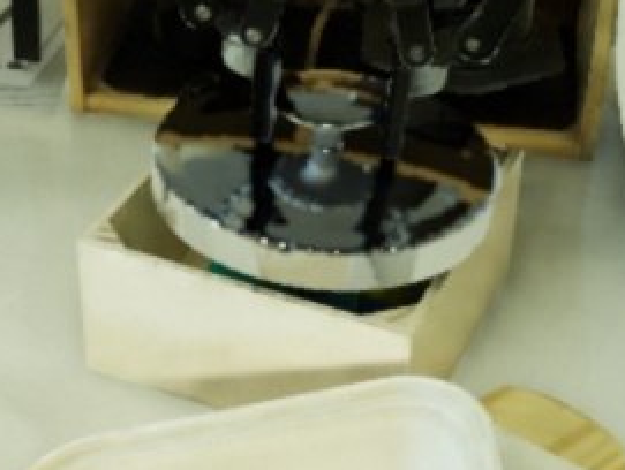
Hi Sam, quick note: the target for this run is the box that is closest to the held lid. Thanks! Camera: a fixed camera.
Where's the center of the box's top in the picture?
[308, 192]
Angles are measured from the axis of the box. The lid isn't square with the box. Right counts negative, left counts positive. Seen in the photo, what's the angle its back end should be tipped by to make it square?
3°
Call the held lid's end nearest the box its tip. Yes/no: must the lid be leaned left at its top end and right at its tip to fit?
yes
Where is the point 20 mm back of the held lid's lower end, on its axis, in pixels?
[326, 142]
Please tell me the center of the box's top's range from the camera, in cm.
57.1 cm
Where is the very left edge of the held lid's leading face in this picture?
[152, 174]
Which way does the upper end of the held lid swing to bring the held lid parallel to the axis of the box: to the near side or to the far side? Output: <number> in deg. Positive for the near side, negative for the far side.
1
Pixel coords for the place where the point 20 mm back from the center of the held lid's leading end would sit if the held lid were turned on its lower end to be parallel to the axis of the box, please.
[323, 143]
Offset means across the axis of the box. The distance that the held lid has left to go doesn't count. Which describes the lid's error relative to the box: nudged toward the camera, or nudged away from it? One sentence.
It's nudged toward the camera.
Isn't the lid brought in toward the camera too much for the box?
Yes
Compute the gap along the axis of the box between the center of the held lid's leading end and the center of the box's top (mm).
11
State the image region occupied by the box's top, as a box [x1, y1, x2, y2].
[75, 79, 524, 339]
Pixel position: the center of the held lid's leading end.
[321, 188]
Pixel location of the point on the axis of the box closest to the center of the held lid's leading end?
[309, 169]
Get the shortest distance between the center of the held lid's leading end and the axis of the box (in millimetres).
13
